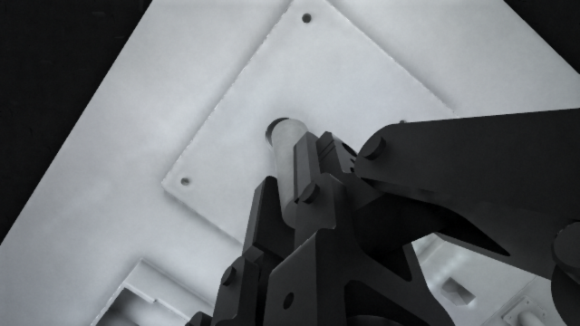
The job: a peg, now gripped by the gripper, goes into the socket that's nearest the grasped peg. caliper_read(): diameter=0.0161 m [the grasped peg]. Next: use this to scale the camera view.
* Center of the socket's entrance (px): [284, 137]
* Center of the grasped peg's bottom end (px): [290, 135]
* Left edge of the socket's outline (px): [265, 136]
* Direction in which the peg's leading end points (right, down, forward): [-0.11, -0.55, 0.83]
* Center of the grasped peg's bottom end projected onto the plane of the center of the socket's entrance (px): [290, 132]

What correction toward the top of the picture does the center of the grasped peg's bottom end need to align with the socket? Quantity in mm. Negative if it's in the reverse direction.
-2.2

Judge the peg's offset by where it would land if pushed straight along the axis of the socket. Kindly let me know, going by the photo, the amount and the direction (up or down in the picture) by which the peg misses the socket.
Up, 2.2 mm

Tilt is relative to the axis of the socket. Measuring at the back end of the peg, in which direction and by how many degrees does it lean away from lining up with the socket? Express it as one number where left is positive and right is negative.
-7°

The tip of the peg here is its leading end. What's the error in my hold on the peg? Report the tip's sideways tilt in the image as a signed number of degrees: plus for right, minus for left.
-7°

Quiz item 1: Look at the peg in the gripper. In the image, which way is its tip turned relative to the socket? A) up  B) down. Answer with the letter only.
A

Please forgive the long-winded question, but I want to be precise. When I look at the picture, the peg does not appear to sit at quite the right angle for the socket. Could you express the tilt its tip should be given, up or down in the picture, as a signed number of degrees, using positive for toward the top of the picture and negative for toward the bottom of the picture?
-18°
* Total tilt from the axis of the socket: 19 deg
